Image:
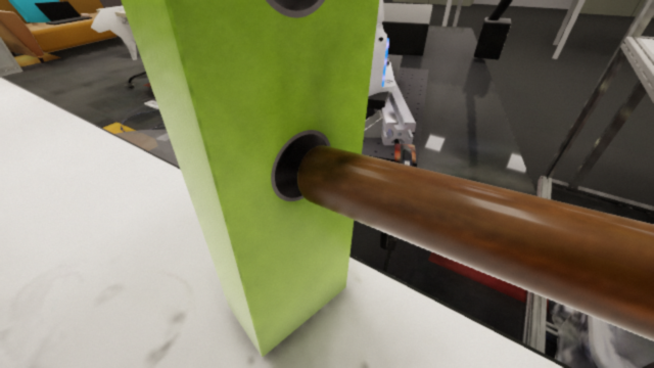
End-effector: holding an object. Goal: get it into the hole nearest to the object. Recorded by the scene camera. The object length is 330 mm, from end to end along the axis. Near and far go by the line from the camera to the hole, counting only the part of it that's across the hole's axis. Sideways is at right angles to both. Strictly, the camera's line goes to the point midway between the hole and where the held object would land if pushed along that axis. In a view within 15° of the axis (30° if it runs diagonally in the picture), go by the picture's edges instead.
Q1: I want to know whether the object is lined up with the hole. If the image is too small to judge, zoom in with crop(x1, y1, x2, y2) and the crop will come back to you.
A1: crop(230, 0, 550, 320)
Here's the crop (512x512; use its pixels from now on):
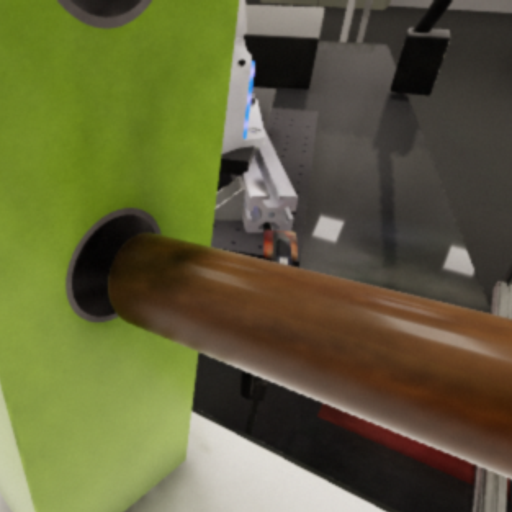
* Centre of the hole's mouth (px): (117, 268)
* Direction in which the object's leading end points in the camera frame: [-0.72, -0.25, 0.64]
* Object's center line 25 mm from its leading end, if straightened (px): (242, 350)
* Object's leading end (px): (134, 276)
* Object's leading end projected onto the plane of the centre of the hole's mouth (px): (123, 268)
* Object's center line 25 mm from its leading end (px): (253, 315)
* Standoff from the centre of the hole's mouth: 3 mm
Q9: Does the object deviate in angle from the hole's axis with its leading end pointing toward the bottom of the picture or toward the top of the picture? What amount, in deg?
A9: 12° down
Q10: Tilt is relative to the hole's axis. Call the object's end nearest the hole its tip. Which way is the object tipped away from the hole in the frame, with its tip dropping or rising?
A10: dropping
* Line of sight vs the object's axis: 47°
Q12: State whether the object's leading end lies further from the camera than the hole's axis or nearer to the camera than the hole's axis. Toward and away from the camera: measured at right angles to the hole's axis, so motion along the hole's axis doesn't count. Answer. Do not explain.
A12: Further
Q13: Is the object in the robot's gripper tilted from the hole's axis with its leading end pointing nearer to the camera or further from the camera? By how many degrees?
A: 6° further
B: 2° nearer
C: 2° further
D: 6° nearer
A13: A
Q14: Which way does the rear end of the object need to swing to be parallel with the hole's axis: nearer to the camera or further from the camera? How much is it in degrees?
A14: 6° further
